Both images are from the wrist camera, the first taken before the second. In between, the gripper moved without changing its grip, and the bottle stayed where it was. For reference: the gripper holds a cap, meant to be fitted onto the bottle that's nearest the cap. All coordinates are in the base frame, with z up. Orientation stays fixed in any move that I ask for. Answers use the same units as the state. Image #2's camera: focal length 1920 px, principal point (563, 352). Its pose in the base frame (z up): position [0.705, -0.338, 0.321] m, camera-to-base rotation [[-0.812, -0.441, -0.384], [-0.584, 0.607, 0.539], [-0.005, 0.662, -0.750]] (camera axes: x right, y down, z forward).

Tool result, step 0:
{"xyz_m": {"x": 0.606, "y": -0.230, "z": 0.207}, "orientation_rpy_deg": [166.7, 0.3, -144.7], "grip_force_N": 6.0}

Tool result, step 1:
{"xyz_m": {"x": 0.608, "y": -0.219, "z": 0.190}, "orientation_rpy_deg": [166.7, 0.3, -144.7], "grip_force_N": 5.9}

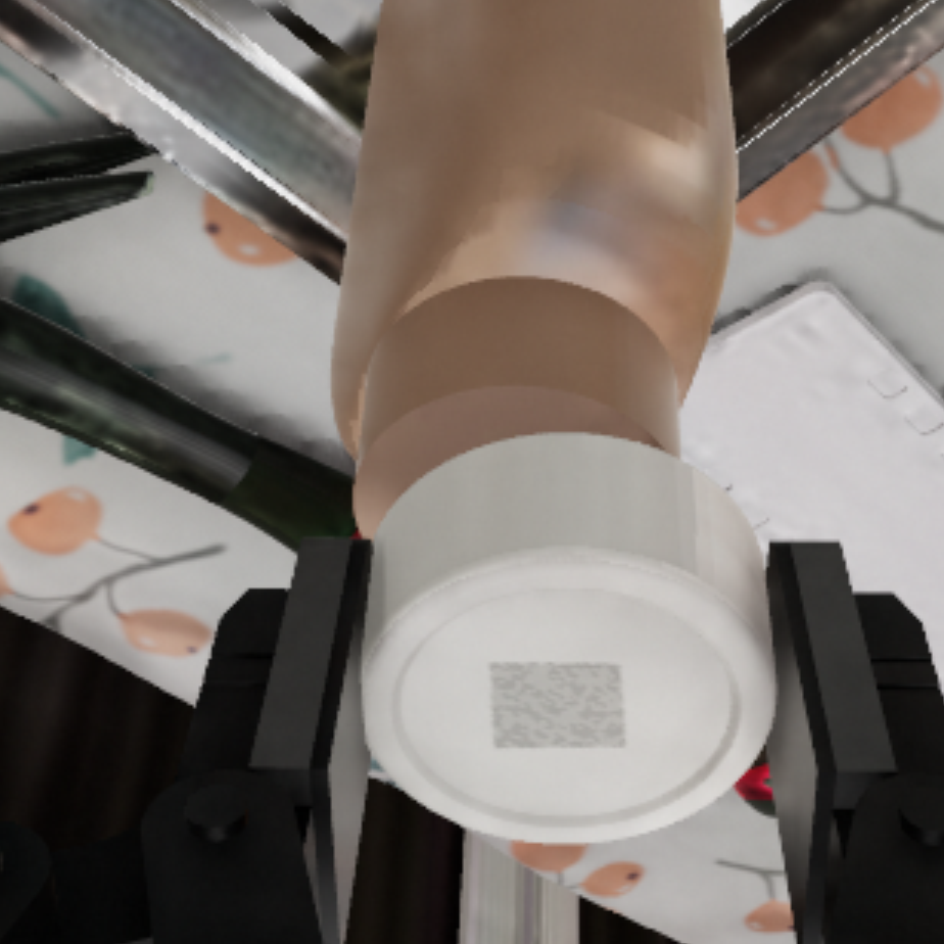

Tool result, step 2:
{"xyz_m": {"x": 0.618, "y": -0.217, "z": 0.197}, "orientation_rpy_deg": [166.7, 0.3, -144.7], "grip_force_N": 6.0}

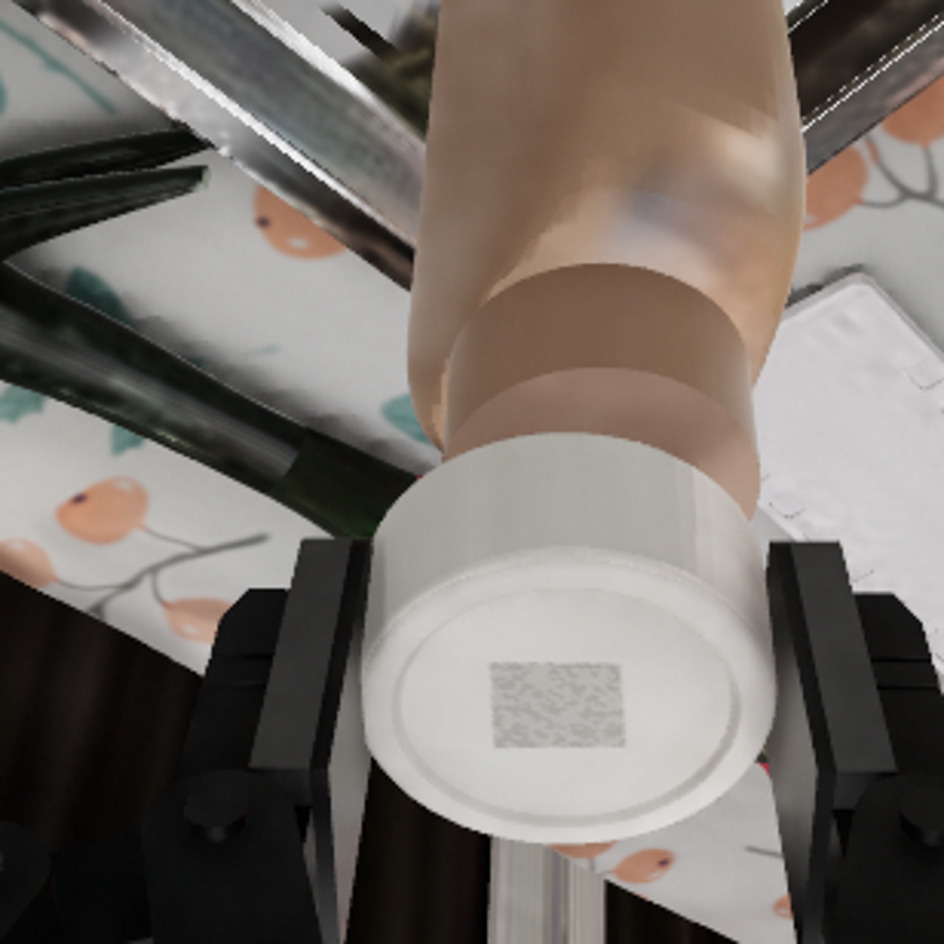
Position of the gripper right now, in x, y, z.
{"x": 0.618, "y": -0.217, "z": 0.197}

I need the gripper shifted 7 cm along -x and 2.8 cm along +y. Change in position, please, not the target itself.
{"x": -0.070, "y": 0.028, "z": 0.000}
